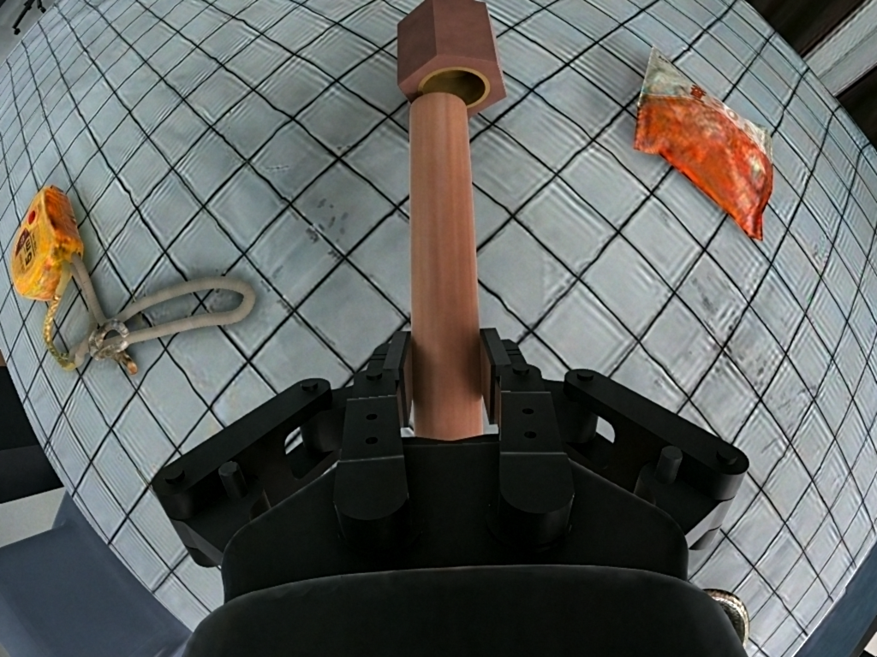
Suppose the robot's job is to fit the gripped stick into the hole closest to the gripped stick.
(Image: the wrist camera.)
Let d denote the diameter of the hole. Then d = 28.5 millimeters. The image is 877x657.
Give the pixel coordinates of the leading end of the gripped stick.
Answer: (438, 108)

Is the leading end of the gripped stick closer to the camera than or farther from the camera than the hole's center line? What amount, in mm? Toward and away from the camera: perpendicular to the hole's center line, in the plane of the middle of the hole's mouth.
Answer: Farther, 7.0 mm

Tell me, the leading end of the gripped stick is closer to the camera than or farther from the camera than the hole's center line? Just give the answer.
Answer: Farther

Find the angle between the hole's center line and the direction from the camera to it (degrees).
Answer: 51 degrees

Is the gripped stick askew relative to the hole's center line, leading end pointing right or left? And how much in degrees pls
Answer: Right, 1 degree

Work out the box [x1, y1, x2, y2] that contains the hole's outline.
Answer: [422, 70, 485, 107]

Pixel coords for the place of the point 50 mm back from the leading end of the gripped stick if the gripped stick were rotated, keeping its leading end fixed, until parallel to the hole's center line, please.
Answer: (444, 203)

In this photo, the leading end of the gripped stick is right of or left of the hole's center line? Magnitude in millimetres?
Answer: Left, 7.9 mm

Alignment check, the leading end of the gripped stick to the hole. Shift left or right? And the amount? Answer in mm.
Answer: Right, 7.9 mm

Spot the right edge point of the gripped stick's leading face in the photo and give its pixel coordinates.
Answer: (466, 107)

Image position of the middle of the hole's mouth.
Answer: (454, 90)

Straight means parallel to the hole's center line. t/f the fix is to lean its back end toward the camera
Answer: false

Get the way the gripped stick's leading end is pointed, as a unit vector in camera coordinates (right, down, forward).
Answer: [-0.03, -0.99, 0.12]

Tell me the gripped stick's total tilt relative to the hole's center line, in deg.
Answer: 2 degrees
